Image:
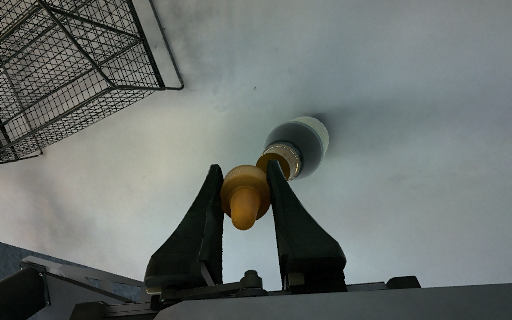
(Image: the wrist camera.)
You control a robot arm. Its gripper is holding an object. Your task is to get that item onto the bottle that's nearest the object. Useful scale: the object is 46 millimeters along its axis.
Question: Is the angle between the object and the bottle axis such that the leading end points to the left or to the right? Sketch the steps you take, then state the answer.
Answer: Leading end at [246, 187]
30 mm back along its center line: [244, 208]
If it were straight, that would be at [226, 205]
The difference has a component of 17.2 px to the right
At about 1.74 px/mm, that's 17.2 / 1.74 = 9.9 mm
Its tail end leans asin(9.9 / 30) = 19° that way, so its leading end points to the left
So: left
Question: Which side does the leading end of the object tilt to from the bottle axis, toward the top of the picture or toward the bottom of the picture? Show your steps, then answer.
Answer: Leading end at [246, 187]
30 mm back along its center line: [244, 208]
If it were straight, that would be at [226, 205]
The difference has a component of 1.5 px toward the bottom of the picture
At about 1.75 px/mm, that's 1.5 / 1.75 = 0.9 mm
Its tail end leans asin(0.9 / 30) = 2° that way, so its leading end points toward the top of the picture
So: up
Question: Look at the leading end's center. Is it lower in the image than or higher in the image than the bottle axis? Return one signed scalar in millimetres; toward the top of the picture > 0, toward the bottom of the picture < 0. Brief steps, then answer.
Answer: Leading end at [246, 187], bottle at [272, 170]
Gap along the axis ≈ 20.1 mm
Pushed straight on, it lands at [256, 178]
Its miss has a component of 9.4 px toward the bottom of the picture
Scale that way ≈ 1.36 px/mm
Offset = 9.4 / 1.36 = 6.9 mm
So: -6.9
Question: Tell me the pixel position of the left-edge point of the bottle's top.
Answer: [255, 168]
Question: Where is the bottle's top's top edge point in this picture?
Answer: [272, 152]
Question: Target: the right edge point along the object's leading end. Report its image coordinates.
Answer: [270, 187]
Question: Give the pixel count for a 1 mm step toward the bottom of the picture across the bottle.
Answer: 1.4
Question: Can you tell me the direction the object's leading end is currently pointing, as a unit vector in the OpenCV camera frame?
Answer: [0.00, -0.26, 0.97]
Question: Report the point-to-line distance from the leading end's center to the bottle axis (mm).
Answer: 13.3
